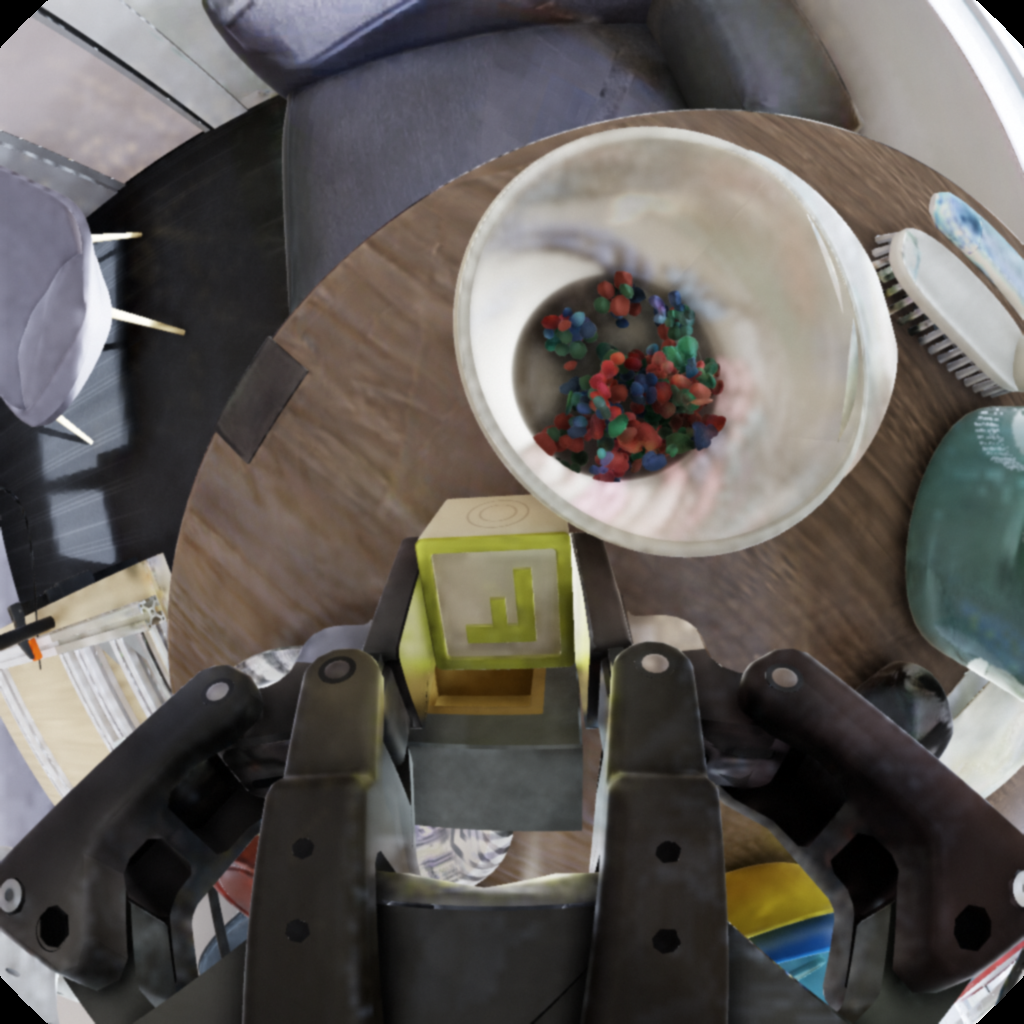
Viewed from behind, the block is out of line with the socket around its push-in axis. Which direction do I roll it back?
Clockwise
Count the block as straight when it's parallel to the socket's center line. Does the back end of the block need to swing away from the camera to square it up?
Yes
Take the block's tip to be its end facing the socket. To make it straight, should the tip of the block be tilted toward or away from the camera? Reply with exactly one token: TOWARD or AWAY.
TOWARD
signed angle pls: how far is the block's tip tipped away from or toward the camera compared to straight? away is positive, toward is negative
+6.2°
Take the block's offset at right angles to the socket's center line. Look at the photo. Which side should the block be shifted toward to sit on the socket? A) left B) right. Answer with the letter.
A
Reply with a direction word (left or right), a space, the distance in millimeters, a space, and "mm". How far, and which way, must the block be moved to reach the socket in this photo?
left 9.6 mm
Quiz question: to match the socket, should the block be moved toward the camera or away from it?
Away from it
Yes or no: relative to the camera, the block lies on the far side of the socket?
No
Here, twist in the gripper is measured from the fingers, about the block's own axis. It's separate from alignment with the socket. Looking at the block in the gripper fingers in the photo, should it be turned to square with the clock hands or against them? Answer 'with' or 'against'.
against
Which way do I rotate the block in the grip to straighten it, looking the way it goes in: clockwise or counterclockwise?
counterclockwise
